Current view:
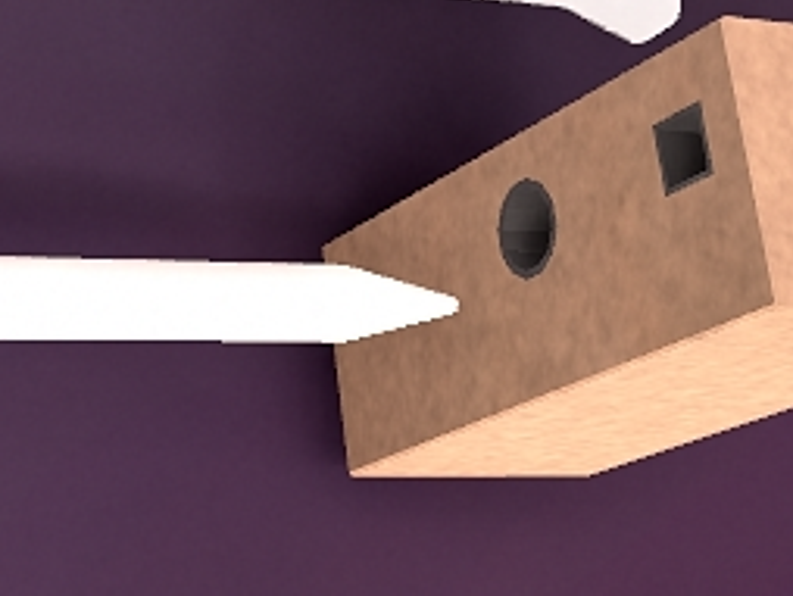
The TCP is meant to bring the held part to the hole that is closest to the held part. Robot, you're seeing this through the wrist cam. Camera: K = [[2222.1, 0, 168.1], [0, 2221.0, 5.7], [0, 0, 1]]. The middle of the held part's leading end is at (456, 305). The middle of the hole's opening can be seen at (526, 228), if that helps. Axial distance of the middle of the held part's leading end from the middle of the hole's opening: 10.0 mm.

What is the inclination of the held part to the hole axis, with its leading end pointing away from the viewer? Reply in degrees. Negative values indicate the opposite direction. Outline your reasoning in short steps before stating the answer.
Leading end at (456, 305)
50 mm back along its center line: (59, 298)
If it were straight, that would be at (61, 290)
The difference has a component of 2.0 px away from the viewer
At about 3.72 px/mm, that's 2.0 / 3.72 = 0.5 mm
Its back end leans asin(0.5 / 50) = 1° that way, so its leading end points toward the viewer
Final answer: -1
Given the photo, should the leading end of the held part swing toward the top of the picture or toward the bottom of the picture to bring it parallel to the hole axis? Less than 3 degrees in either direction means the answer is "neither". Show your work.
Leading end at (456, 305)
50 mm back along its center line: (59, 298)
If it were straight, that would be at (61, 290)
The difference has a component of 8.4 px toward the bottom of the picture
At about 9.44 px/mm, that's 8.4 / 9.44 = 0.9 mm
Its back end leans asin(0.9 / 50) = 1° that way, so its leading end points toward the top of the picture
Final answer: neither
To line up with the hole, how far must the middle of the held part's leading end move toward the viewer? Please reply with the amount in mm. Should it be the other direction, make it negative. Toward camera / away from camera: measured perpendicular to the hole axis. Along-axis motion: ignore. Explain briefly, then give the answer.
Leading end at (456, 305), hole at (526, 228)
Gap along the axis ≈ 10.0 mm
Pushed straight in, it lands at (527, 307)
Its miss has a component of 3.1 px toward the viewer
Scale that way ≈ 4.92 px/mm
Offset = 3.1 / 4.92 = 0.6 mm
Final answer: -0.6
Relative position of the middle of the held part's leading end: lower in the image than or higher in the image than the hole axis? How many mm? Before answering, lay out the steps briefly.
Leading end at (456, 305), hole at (526, 228)
Gap along the axis ≈ 10.0 mm
Pushed straight in, it lands at (527, 307)
Its miss has a component of 78.9 px toward the bottom of the picture
Scale that way ≈ 8.47 px/mm
Offset = 78.9 / 8.47 = 9.3 mm
Final answer: lower, 9.3 mm
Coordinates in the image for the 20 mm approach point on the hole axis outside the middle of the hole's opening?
(382, 220)
